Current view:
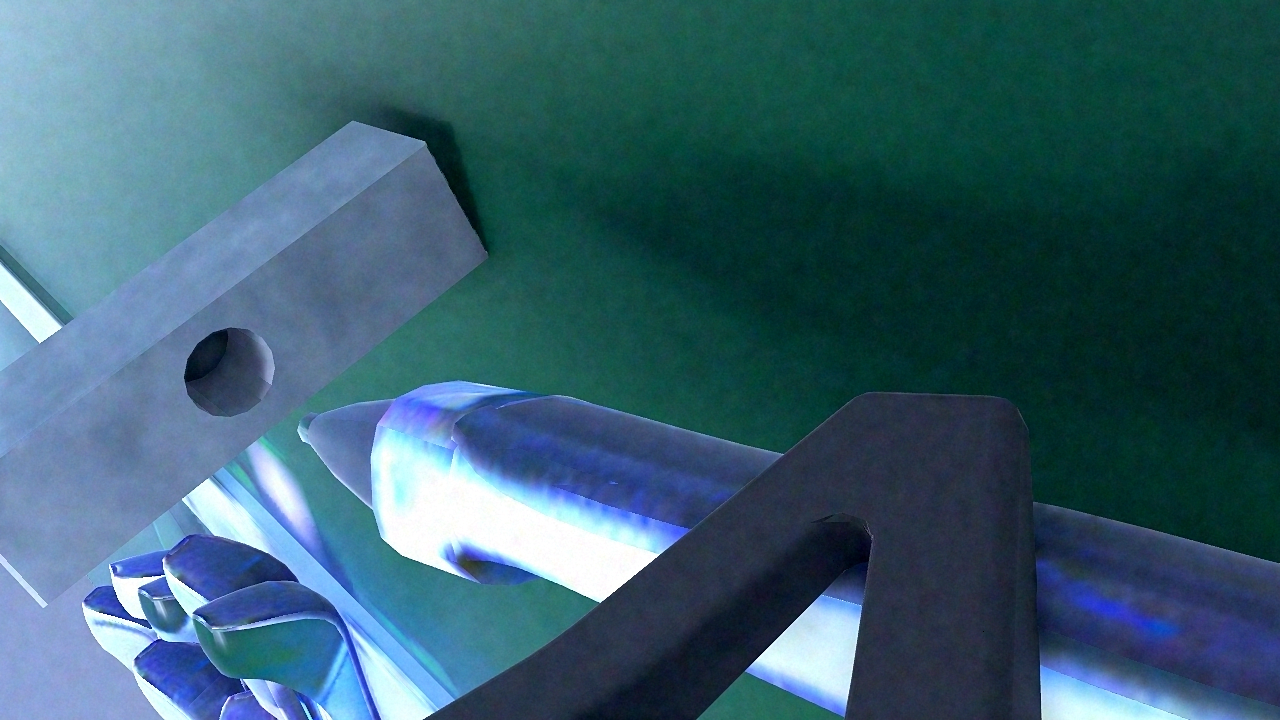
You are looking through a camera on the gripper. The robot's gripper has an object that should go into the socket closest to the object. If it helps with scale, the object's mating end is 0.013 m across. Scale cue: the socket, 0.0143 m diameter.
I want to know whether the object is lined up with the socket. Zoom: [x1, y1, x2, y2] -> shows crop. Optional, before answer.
[90, 230, 520, 660]
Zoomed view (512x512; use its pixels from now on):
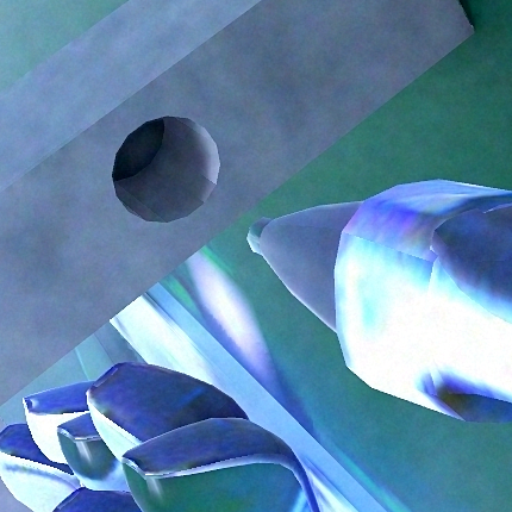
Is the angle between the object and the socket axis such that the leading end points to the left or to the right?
Left
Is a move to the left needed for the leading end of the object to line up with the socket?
No
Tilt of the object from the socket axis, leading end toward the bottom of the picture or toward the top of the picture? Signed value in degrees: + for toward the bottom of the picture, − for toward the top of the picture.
6.8
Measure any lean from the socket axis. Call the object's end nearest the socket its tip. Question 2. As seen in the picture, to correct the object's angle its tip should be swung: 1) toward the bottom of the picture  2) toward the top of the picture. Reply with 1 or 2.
2
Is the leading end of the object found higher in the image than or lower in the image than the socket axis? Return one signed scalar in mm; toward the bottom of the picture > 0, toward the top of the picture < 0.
-1.7
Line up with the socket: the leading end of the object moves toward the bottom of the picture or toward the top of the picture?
Down
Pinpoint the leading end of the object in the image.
(257, 233)
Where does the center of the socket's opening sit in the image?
(167, 169)
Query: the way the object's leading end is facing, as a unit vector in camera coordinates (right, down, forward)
[-0.66, -0.12, 0.74]
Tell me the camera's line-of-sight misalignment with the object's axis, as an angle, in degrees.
30.1
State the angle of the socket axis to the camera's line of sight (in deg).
26.0
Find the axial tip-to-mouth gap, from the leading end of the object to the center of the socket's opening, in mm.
33.2
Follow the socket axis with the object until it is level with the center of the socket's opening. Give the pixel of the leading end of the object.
(153, 159)
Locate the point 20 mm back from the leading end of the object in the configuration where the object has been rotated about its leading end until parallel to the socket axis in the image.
(334, 288)
